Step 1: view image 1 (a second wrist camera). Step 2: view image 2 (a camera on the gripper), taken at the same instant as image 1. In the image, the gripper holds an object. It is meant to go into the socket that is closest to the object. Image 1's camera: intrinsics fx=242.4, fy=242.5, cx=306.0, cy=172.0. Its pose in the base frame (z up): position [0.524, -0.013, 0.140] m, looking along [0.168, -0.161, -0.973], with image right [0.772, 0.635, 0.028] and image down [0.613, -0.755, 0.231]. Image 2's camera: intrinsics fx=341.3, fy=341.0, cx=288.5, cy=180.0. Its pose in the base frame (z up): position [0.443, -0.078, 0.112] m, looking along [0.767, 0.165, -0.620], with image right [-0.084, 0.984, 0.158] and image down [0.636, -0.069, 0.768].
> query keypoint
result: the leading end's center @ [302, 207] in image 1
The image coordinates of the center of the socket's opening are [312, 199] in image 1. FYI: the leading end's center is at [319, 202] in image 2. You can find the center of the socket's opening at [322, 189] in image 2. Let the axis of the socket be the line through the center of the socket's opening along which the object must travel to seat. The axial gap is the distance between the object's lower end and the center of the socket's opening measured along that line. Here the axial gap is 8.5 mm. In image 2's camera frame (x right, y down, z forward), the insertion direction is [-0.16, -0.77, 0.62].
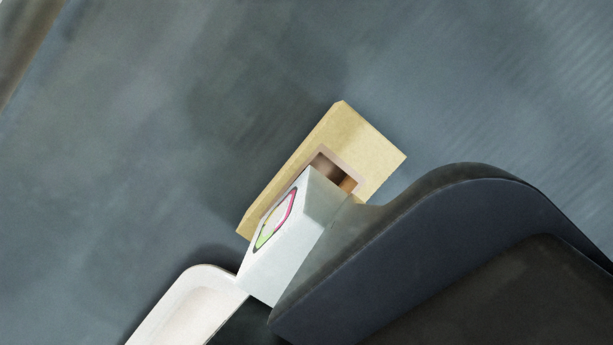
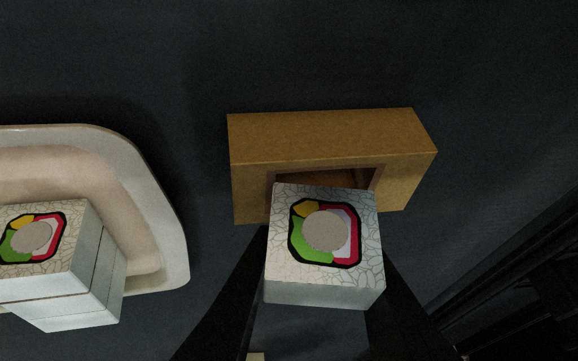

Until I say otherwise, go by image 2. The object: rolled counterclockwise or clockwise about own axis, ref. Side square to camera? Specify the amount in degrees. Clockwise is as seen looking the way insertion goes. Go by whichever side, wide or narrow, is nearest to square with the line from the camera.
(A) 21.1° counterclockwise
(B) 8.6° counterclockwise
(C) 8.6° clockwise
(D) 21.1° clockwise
C
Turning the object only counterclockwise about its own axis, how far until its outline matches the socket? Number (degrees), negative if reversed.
-0.7
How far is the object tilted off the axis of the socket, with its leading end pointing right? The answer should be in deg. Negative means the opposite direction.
12.0
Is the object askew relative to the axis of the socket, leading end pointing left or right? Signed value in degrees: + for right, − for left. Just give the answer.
12.0
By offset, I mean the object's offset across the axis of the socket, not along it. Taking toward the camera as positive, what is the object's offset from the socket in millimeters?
4.3 mm
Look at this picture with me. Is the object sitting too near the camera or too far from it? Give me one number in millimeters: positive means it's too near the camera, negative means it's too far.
+4.3 mm
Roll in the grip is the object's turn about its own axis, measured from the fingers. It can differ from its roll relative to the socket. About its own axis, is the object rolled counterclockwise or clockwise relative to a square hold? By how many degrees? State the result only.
counterclockwise, 0.5°
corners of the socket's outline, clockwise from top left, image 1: [319, 150], [359, 183], [305, 243], [265, 214]
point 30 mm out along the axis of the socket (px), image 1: [316, 227]
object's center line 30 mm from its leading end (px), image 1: [294, 254]
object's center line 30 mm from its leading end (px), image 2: [320, 275]
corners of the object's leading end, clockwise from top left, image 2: [273, 181], [374, 190], [360, 220], [271, 212]
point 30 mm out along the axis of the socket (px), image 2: [340, 254]
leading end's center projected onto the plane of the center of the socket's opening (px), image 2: [315, 185]
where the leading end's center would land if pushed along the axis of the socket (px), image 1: [302, 200]
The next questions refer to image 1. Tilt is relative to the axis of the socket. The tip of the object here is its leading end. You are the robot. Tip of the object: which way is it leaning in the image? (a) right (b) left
a
